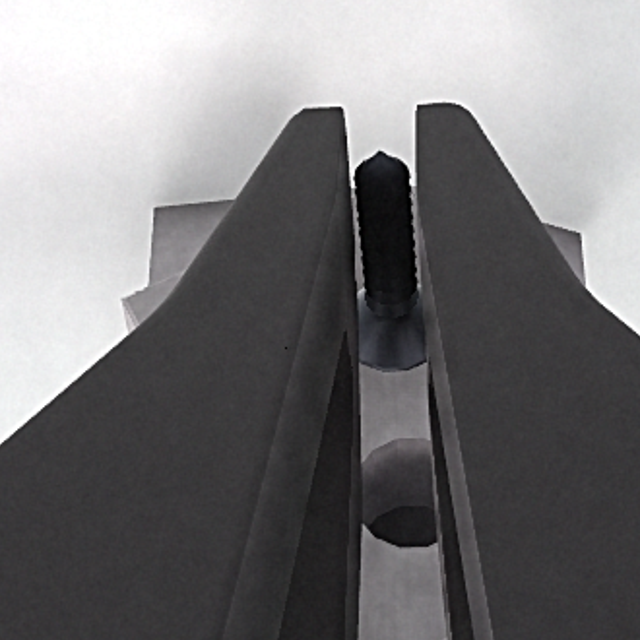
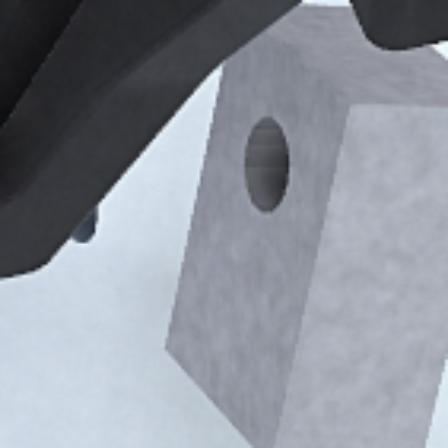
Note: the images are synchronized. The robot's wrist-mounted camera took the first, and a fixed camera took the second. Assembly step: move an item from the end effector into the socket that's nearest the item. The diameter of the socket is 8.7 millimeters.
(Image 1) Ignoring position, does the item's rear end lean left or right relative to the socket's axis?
Left
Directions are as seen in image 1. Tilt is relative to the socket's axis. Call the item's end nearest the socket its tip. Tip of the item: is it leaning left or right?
Right.
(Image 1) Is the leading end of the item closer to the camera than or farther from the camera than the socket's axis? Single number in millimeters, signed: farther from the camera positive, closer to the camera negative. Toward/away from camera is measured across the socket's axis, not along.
4
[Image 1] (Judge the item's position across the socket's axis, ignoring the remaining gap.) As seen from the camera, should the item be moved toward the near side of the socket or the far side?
near
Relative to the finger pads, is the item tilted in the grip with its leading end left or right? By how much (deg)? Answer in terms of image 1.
0°
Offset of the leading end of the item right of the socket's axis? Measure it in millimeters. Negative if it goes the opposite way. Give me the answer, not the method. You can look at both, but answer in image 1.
-1
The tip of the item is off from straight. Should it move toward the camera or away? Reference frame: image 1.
away
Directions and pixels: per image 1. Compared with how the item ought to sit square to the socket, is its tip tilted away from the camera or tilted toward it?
Toward it
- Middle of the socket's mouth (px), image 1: (411, 492)
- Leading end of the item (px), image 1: (394, 327)
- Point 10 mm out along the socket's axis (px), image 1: (410, 428)
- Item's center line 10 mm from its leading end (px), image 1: (387, 238)
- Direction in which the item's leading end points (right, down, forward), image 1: [0.05, 0.66, 0.75]
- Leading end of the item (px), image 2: (82, 202)
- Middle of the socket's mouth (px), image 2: (266, 165)
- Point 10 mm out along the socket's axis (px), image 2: (164, 164)
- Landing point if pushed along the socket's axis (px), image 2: (253, 202)
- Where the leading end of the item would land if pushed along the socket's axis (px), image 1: (398, 440)
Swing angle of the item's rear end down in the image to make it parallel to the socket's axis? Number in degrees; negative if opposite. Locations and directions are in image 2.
-5
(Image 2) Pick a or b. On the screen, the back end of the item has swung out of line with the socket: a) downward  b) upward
a
